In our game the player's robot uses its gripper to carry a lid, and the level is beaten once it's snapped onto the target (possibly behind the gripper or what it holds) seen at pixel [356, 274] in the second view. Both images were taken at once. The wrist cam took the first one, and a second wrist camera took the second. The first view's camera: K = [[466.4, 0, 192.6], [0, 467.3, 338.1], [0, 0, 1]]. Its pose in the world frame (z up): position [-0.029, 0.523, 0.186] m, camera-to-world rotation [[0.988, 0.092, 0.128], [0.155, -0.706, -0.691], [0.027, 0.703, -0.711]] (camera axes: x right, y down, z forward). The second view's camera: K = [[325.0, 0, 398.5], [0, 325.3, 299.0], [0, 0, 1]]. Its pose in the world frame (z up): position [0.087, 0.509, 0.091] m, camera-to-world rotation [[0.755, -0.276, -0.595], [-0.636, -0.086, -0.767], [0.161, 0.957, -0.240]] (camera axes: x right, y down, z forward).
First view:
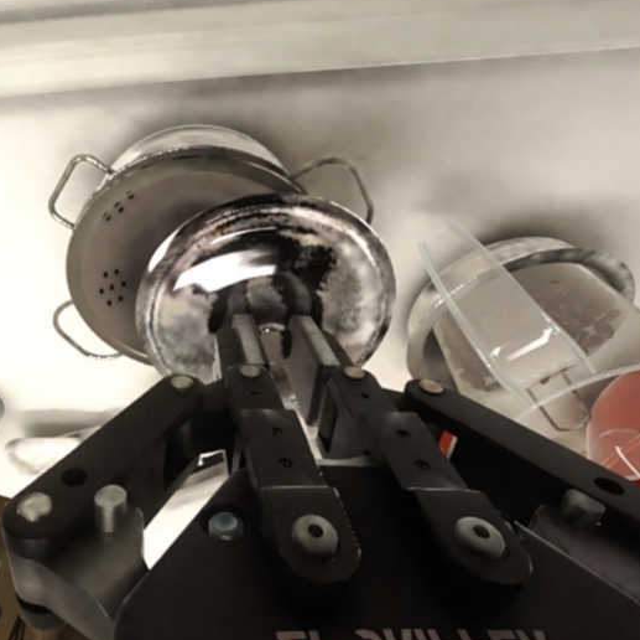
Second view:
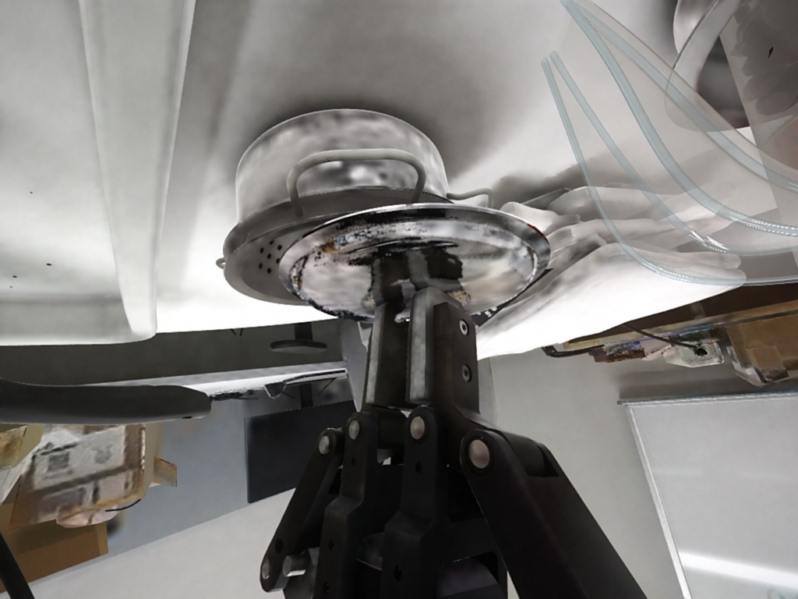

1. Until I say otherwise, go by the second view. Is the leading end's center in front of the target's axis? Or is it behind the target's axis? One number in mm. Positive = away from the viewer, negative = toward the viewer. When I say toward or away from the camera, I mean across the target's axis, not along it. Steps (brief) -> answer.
The second view: leading end at [412, 279], target at [356, 274]
The first view: leading end at [263, 318], target at [199, 285]
Let g be the gap along the axis, d the offset away from the second view's camera, and s the offset to the right in the second view
s ≈ 22.0 mm
In the second view it looks 4.5 mm out along the axis: 0.94 g + 0.33 d - 0.03 s = 4.5
In the first view it looks 23.6 mm across the axis (right is positive): -0.79 d + 0.62 s = 23.6
Solving: g = 9.9 mm, d = -12.6 mm
=> -12.6

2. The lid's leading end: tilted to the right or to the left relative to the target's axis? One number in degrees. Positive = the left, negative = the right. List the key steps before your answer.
Leading end at [412, 279]
10 mm back along its center line: [414, 303]
If it were straight, that would be at [417, 304]
The difference has a component of 3.0 px to the left
At about 2.66 px/mm, that's 3.0 / 2.66 = 1.1 mm
Its rear end leans asin(1.1 / 10) = 6° that way, so its leading end points to the right
=> -6

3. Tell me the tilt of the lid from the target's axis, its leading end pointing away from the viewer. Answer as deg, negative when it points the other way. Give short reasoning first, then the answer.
If it were straight, the lid would be seen about 73° from end-on
It's seen about 68° from end-on
Its rear end leans 73 - 68 = 5° toward the viewer, so its leading end points away from the viewer
=> 5

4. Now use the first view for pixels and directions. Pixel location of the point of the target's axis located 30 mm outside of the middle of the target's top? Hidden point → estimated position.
[202, 341]

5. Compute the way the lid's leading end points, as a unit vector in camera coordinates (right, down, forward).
[-0.02, -0.60, 0.80]

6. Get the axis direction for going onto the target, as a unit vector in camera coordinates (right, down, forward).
[-0.03, -0.70, 0.71]

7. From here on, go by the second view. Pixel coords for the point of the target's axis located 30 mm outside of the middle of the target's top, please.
[366, 344]

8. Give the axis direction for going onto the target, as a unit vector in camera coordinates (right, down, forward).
[-0.16, -0.96, 0.24]

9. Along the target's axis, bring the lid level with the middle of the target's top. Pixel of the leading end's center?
[408, 255]

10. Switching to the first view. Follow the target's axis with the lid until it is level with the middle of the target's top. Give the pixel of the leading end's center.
[260, 301]

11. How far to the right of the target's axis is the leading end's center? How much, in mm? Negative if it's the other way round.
22.5

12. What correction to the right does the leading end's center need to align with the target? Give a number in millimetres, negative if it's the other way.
-22.5
